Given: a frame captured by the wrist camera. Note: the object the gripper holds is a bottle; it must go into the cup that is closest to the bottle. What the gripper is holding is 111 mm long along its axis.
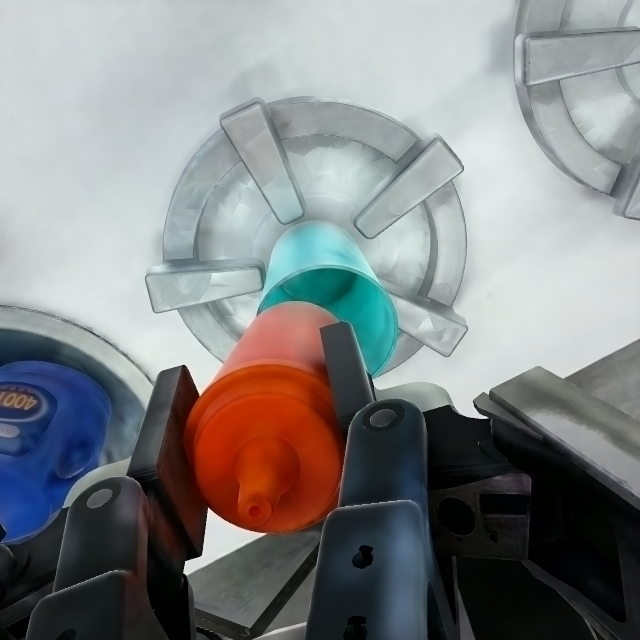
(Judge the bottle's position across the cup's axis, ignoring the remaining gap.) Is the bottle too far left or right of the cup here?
left
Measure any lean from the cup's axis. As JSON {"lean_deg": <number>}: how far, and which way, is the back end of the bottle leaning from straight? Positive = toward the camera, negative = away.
{"lean_deg": 14}
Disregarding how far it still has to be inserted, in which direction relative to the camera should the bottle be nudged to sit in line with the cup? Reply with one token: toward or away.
toward
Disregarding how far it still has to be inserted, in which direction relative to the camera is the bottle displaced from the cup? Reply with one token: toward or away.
away
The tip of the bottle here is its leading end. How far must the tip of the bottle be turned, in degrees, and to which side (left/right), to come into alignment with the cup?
3 degrees, left
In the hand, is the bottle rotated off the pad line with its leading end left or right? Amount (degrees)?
0 degrees
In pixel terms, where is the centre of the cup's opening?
(326, 333)
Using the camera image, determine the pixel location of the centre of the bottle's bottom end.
(296, 354)
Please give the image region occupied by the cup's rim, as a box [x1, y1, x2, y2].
[258, 268, 394, 391]
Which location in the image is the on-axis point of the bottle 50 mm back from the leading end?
(286, 402)
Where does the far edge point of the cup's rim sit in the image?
(332, 392)
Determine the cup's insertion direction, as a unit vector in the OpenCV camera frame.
[-0.06, -0.42, 0.91]
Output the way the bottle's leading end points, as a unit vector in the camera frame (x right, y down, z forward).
[0.02, -0.18, 0.98]
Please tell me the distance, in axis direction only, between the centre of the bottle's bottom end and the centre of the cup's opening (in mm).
9.7 mm
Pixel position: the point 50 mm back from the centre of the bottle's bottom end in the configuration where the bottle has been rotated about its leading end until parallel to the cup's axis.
(302, 445)
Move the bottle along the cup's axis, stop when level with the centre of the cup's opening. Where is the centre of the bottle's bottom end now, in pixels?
(295, 341)
